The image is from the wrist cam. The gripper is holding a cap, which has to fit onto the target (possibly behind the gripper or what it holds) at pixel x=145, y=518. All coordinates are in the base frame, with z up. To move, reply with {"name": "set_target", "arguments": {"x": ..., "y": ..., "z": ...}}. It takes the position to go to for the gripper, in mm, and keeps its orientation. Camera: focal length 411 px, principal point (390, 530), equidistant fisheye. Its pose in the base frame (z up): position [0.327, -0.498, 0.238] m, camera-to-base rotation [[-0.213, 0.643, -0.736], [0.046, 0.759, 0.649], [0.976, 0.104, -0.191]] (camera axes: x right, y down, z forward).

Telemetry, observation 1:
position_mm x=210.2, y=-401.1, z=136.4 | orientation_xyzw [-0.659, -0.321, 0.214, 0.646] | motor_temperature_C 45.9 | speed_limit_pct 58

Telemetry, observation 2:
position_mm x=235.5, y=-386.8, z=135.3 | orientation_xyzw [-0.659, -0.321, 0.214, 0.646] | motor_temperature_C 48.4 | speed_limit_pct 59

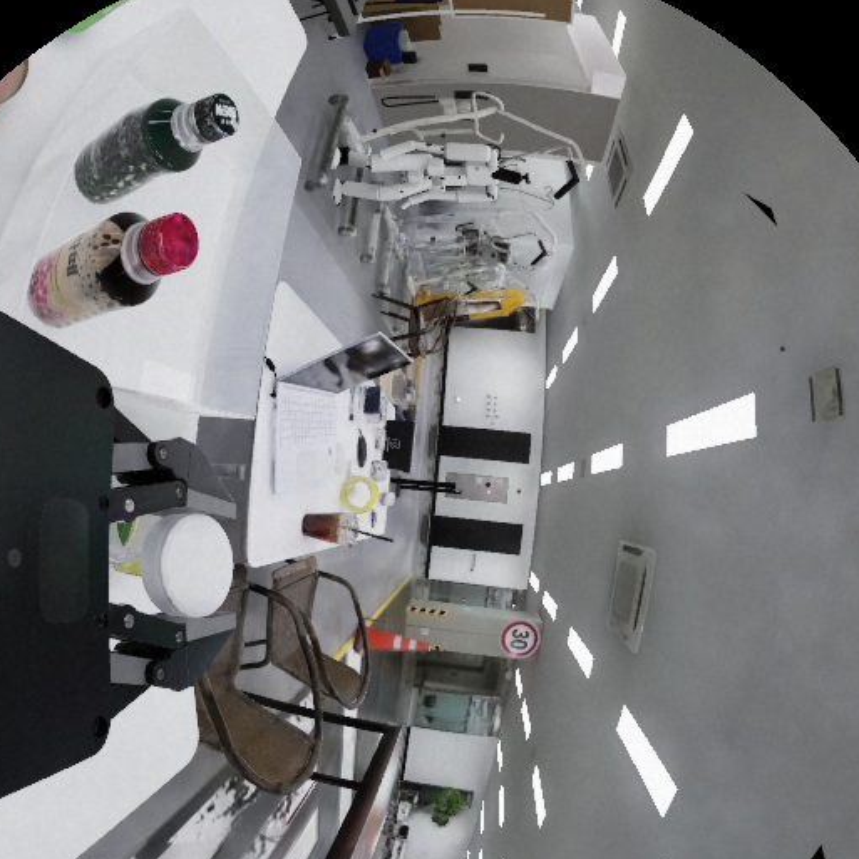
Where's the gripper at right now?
x=235.5, y=-386.8, z=135.3
